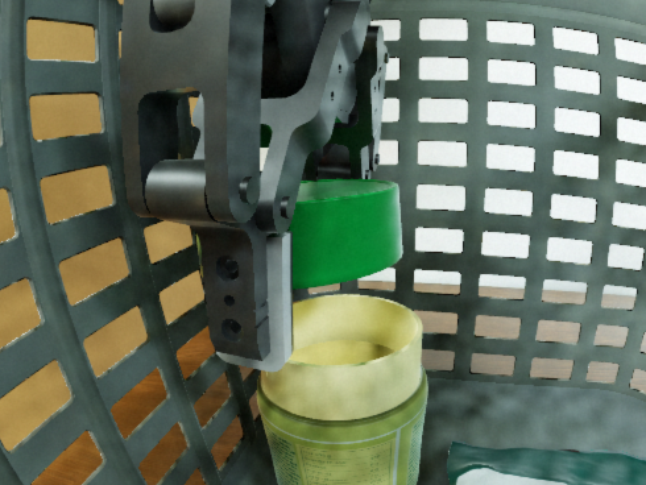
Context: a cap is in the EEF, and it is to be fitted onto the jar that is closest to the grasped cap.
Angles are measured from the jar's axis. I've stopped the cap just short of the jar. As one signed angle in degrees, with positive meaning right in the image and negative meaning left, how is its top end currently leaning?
-2°
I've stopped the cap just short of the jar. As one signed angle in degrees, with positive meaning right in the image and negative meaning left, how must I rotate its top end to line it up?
2°
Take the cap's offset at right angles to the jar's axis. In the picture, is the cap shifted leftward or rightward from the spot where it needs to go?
It's shifted leftward.
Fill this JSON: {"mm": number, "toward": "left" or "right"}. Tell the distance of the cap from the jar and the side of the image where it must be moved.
{"mm": 11.8, "toward": "right"}
